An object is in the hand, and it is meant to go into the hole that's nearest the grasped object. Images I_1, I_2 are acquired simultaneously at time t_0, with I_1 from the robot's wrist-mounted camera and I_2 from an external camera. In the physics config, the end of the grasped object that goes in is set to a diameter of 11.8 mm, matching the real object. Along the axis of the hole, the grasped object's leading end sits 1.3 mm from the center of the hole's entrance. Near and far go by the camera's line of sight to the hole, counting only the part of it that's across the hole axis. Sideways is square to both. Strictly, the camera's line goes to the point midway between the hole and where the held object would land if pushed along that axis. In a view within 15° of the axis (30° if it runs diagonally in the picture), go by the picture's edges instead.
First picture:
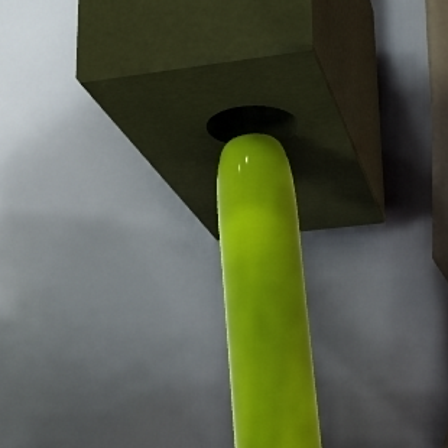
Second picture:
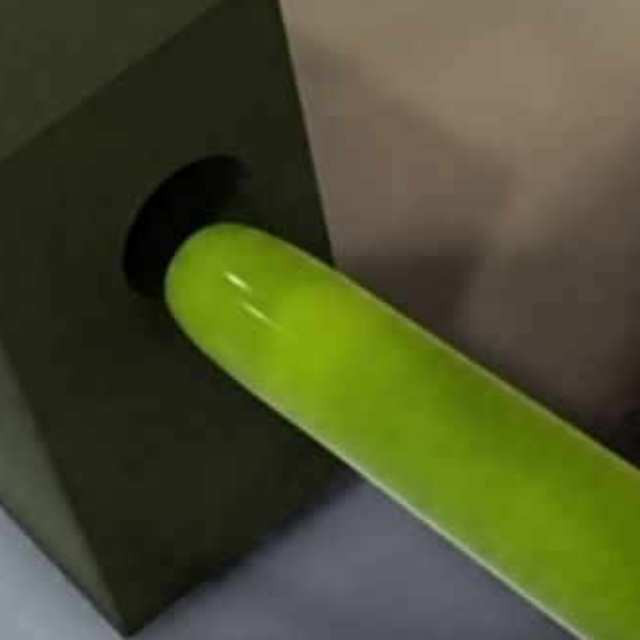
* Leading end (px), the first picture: [251, 143]
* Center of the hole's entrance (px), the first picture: [252, 126]
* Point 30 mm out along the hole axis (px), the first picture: [256, 321]
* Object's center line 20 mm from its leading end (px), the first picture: [263, 267]
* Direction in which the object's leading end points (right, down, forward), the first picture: [-0.09, -0.95, 0.31]
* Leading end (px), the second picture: [196, 264]
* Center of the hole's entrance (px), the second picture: [189, 228]
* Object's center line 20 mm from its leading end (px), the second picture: [373, 386]
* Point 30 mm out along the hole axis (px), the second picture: [447, 432]
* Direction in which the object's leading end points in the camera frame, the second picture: [-0.56, -0.50, 0.66]
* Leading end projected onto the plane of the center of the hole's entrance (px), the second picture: [187, 256]
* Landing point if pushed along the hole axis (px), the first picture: [251, 135]
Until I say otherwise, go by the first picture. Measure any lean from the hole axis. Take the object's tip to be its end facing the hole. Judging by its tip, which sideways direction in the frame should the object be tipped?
Right
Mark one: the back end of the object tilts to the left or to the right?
right
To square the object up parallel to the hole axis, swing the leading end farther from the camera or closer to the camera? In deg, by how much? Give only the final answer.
0.6° closer
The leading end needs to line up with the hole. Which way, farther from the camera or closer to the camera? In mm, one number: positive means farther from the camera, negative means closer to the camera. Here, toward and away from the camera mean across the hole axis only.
-2.9
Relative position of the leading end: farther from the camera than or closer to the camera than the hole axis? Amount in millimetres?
2.9 mm farther
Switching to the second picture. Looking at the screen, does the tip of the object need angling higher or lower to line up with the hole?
Higher
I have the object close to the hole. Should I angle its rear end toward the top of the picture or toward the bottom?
Bottom
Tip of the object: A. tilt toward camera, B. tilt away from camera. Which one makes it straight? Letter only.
B
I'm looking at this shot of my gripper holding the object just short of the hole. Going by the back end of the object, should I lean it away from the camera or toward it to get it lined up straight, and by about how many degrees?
Toward the camera, 1.8°
